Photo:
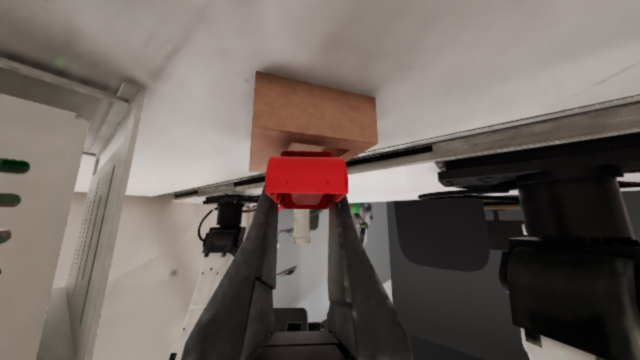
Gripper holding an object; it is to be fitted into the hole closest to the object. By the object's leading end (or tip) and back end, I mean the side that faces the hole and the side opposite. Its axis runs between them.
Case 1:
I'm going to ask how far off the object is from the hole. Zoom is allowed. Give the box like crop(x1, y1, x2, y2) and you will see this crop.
crop(200, 0, 460, 260)
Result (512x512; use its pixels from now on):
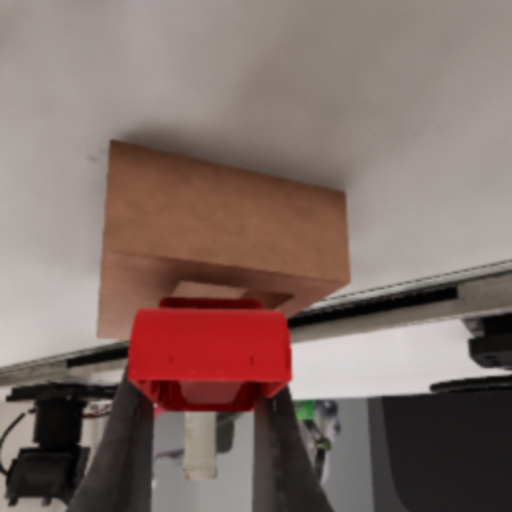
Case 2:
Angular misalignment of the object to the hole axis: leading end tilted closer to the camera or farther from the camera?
Farther
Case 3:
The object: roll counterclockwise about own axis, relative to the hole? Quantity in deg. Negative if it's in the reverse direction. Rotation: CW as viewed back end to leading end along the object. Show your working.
Across its leading end, its midline runs from (162, 314) to (257, 315)
Matched to the hole, that would run from (163, 309) to (254, 319)
So it's rolled about 16° counterclockwise
So: 16
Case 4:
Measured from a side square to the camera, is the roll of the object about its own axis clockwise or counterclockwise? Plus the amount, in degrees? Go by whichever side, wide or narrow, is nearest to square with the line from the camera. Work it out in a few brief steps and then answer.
Across its leading end, its midline runs from (162, 314) to (257, 315)
Square to the camera, that would run from (162, 314) to (257, 315)
So it's rolled about 0°
So: 0°
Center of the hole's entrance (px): (210, 317)
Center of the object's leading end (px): (210, 315)
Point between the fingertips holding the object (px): (209, 375)
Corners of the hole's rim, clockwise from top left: (180, 280), (296, 294), (228, 339), (148, 333)
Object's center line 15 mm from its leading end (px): (210, 367)
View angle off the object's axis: 71°
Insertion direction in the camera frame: [0.00, -0.98, 0.18]
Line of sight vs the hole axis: 74°
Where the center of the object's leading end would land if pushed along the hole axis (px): (210, 290)
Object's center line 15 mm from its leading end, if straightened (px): (210, 367)
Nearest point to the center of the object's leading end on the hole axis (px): (210, 337)
